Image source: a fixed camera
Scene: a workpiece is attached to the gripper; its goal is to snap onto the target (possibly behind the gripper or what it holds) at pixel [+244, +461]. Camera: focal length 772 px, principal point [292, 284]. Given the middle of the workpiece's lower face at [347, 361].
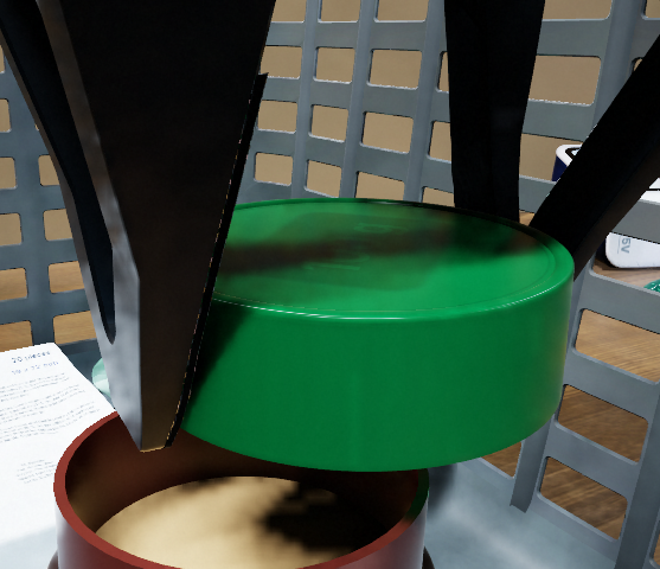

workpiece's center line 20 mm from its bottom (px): [351, 244]
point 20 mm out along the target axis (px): [245, 345]
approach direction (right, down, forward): [-0.03, 0.96, 0.29]
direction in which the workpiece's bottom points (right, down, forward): [-0.01, 0.95, 0.32]
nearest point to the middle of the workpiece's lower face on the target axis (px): [245, 377]
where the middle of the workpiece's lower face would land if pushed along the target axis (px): [343, 440]
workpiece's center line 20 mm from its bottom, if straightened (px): [354, 243]
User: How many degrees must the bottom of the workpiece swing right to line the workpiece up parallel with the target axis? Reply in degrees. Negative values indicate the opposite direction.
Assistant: -1
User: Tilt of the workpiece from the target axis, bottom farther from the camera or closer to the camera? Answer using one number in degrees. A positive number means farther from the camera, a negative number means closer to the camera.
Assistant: 1
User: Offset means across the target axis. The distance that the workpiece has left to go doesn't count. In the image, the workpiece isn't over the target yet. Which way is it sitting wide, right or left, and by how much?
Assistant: Right, 16.4 mm
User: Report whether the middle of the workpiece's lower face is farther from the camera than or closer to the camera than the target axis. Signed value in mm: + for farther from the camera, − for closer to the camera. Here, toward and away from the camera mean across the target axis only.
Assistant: 8.0
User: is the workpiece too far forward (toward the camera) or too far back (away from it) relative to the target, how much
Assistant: too far back, 8.0 mm
